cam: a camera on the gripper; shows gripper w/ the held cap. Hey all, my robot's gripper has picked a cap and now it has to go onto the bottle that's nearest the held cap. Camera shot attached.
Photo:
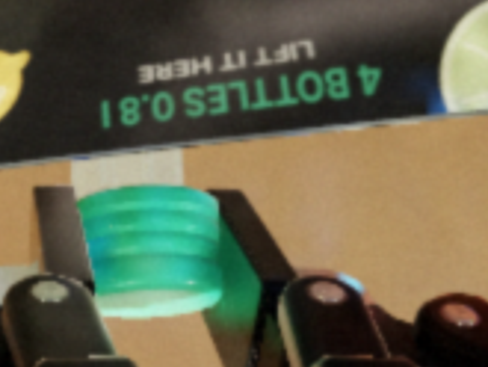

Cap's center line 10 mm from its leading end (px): (146, 263)
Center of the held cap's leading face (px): (143, 206)
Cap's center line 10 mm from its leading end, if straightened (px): (146, 264)
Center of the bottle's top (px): (129, 199)
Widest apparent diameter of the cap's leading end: 151 px
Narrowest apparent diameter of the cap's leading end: 46 px

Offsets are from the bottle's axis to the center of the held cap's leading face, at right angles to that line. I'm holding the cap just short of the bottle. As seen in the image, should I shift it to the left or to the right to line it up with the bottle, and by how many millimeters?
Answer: To the left, 2.4 mm
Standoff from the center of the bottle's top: 2.4 mm
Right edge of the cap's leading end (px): (219, 203)
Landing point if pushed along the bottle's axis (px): (143, 193)

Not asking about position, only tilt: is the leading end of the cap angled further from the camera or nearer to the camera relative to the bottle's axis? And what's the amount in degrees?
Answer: 0.3 deg further
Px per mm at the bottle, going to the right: 5.7

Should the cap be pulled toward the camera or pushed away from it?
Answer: pushed
